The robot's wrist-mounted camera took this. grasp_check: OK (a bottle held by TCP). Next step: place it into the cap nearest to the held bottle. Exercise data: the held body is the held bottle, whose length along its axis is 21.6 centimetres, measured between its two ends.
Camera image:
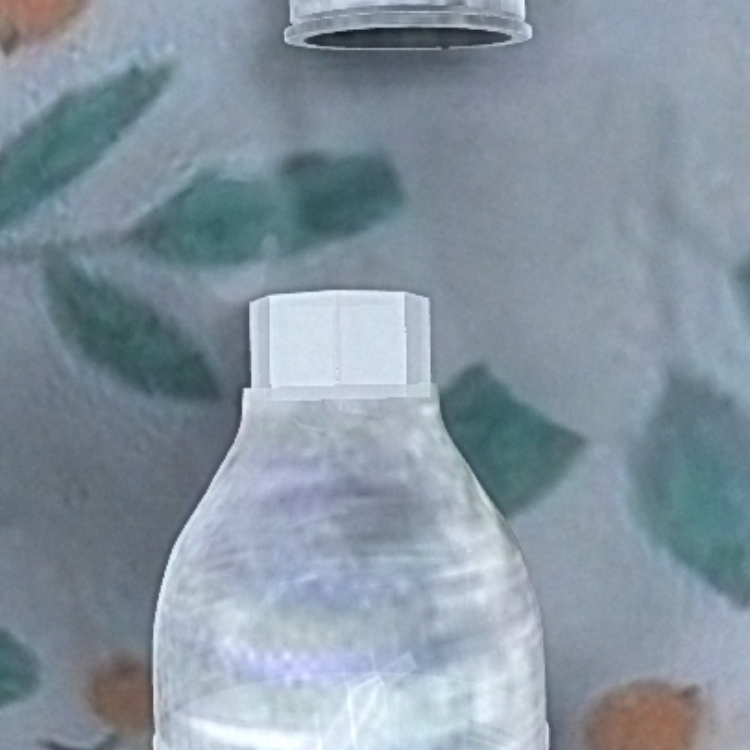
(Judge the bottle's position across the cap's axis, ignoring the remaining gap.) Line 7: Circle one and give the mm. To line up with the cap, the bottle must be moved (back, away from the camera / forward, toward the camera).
Forward, toward the camera, 9 mm

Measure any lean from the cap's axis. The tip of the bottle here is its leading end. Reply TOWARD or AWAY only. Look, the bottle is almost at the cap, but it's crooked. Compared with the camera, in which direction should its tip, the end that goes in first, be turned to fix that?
TOWARD

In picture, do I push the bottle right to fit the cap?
Yes

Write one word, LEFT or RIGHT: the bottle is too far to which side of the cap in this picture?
LEFT

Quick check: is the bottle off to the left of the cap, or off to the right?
It's off to the left.
